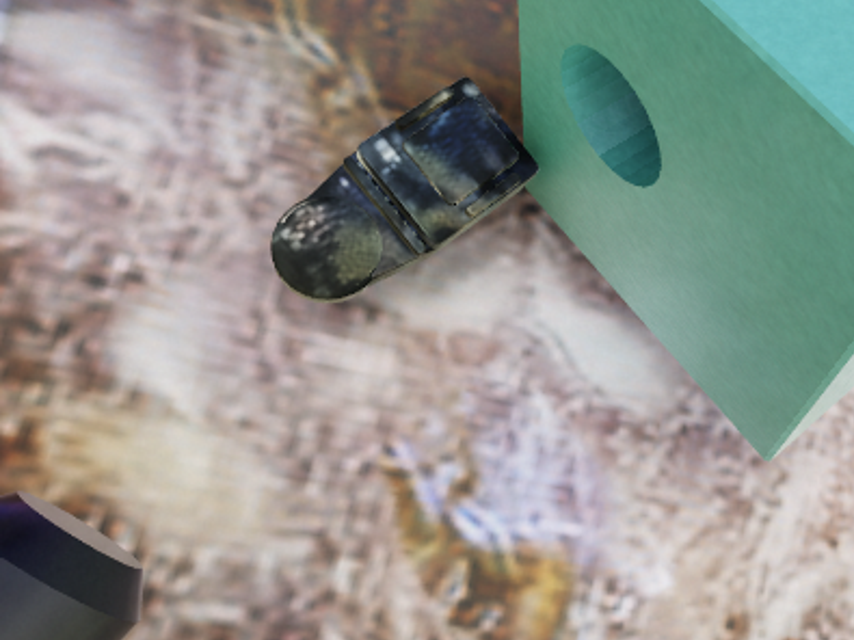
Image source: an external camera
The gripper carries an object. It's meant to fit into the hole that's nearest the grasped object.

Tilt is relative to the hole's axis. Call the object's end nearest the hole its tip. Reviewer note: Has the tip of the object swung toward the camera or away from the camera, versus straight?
The tip has swung 7° away from the camera.

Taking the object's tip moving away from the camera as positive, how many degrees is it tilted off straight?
7°

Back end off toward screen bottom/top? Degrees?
Toward screen bottom, 18°

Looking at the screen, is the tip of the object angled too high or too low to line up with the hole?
Too high

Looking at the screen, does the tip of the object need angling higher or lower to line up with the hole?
Lower

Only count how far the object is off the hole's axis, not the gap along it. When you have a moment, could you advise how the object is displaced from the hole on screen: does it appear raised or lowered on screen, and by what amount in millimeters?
Lowered, 8.2 mm

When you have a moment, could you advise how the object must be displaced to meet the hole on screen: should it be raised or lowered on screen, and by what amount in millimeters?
Raised, 8.2 mm

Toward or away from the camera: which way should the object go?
Away from the camera
